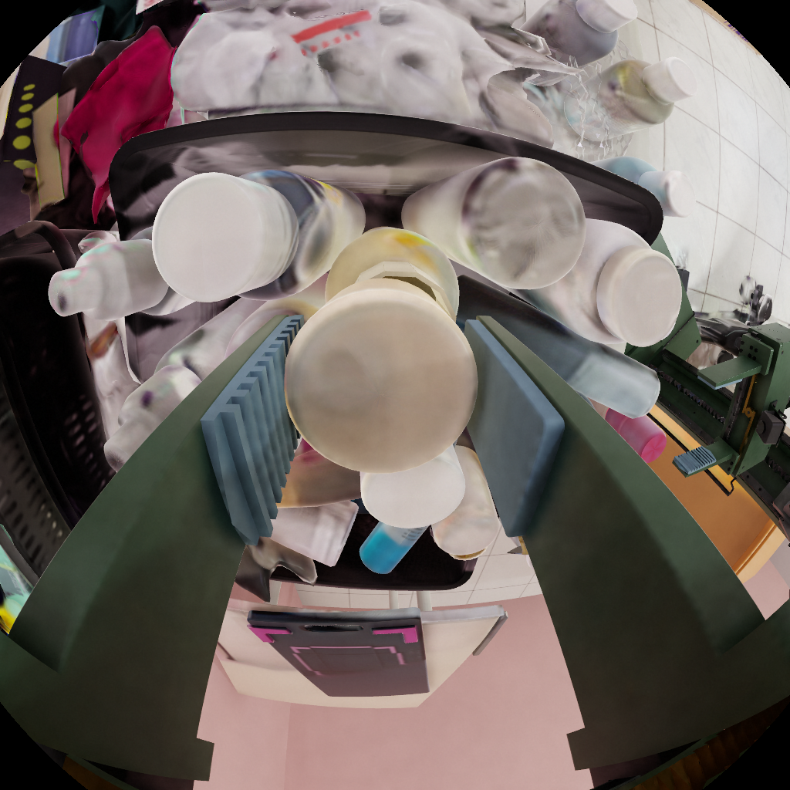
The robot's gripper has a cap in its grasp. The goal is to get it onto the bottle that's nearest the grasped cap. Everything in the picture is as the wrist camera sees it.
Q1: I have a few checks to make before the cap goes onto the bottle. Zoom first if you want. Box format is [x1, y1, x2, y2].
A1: [280, 260, 510, 490]
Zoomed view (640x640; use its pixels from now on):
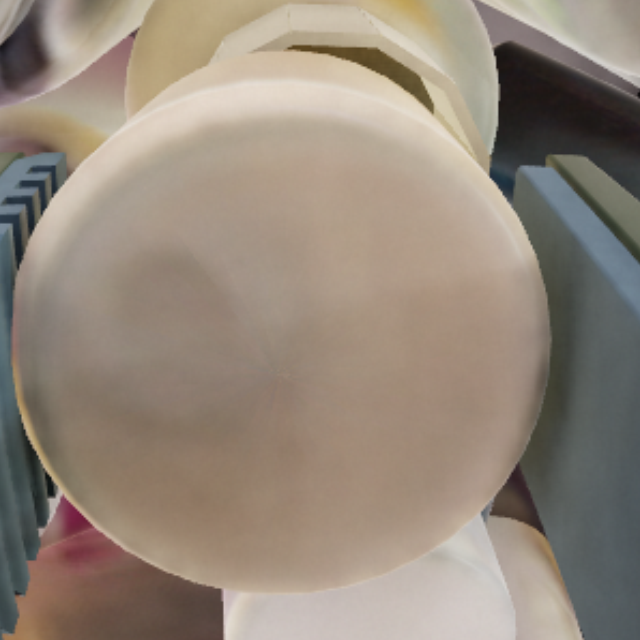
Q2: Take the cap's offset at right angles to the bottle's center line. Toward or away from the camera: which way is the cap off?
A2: Away from the camera
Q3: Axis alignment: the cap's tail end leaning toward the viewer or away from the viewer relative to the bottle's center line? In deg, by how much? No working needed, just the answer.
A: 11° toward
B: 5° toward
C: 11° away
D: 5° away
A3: B
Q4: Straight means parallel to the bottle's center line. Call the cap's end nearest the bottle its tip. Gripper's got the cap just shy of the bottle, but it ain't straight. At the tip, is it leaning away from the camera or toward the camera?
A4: Away
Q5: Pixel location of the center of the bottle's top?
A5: (328, 192)
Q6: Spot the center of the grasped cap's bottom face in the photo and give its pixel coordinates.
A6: (284, 249)
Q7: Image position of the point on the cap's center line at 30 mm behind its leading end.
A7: (287, 362)
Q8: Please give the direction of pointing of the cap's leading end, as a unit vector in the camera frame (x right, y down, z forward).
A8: [-0.04, -0.39, 0.92]
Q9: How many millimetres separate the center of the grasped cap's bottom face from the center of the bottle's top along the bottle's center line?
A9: 4.3 mm
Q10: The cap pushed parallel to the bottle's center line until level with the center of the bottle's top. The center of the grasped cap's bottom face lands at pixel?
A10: (284, 235)
